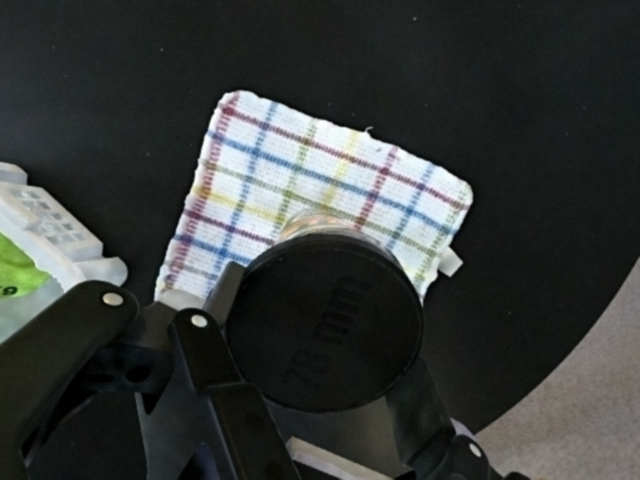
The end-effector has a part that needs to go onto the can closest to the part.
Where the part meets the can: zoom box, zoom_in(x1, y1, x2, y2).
zoom_in(200, 190, 490, 480)
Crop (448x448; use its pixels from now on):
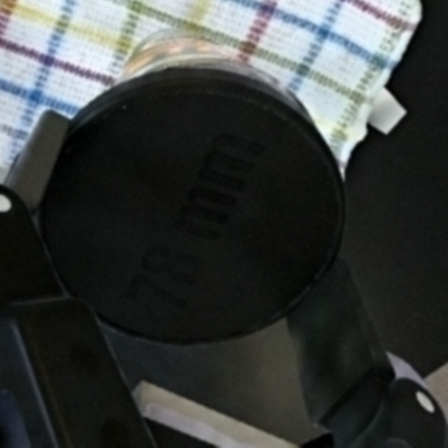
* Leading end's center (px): (190, 206)
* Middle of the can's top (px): (203, 182)
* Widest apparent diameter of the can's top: 253 px
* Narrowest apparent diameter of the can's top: 242 px
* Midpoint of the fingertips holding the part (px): (189, 193)
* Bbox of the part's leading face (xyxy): [40, 67, 337, 321]
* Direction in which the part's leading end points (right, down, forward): [-0.03, -0.34, 0.94]
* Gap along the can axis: 15.9 mm
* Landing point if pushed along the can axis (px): (186, 186)
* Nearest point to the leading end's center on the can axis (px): (208, 202)
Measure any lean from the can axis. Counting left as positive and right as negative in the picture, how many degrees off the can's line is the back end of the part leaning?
4°
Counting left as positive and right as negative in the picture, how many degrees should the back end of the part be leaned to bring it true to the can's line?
-4°
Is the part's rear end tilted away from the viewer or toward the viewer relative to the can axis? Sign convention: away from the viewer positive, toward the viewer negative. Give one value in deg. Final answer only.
+11
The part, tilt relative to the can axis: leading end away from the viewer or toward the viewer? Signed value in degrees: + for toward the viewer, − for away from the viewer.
+11
